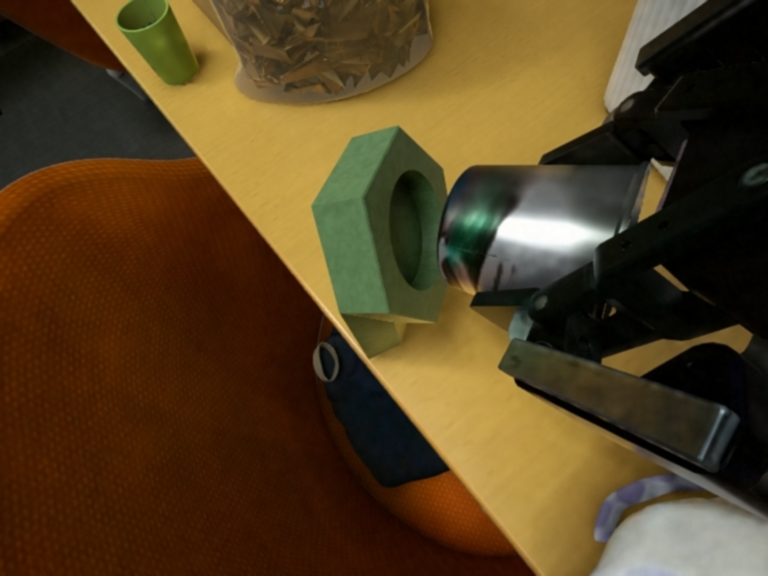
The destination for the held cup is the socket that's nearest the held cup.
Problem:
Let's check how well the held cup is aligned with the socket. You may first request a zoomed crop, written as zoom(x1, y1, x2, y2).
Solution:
zoom(320, 70, 660, 410)
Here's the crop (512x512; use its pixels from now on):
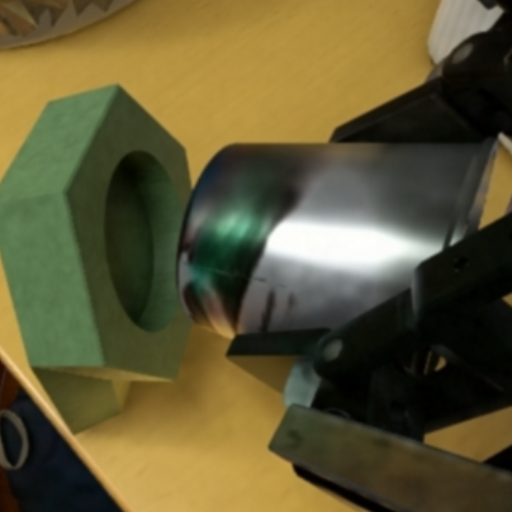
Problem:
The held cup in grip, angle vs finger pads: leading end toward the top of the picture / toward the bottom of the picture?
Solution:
down
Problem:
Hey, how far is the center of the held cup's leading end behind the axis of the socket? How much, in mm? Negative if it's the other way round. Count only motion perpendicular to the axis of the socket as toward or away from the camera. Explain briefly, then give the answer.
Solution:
Leading end at [215, 236], socket at [150, 242]
Gap along the axis ≈ 21.3 mm
Pushed straight in, it lands at [150, 243]
Its miss has a component of 0.3 px toward the viewer
Scale that way ≈ 1.43 px/mm
Offset = 0.3 / 1.43 = 0.2 mm
Final answer: -0.2
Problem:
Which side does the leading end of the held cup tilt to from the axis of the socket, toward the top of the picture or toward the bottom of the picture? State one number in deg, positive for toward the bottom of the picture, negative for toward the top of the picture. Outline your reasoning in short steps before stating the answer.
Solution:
Leading end at [215, 236]
50 mm back along its center line: [396, 271]
If it were straight, that would be at [402, 215]
The difference has a component of 54.7 px toward the bottom of the picture
At about 3.96 px/mm, that's 54.7 / 3.96 = 13.8 mm
Its tail end leans asin(13.8 / 50) = 16° that way, so its leading end points toward the top of the picture
Final answer: -16
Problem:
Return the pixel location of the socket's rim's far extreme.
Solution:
[186, 238]
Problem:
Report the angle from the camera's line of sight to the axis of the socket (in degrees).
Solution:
64°
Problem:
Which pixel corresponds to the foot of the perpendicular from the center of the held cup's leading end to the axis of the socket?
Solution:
[215, 235]
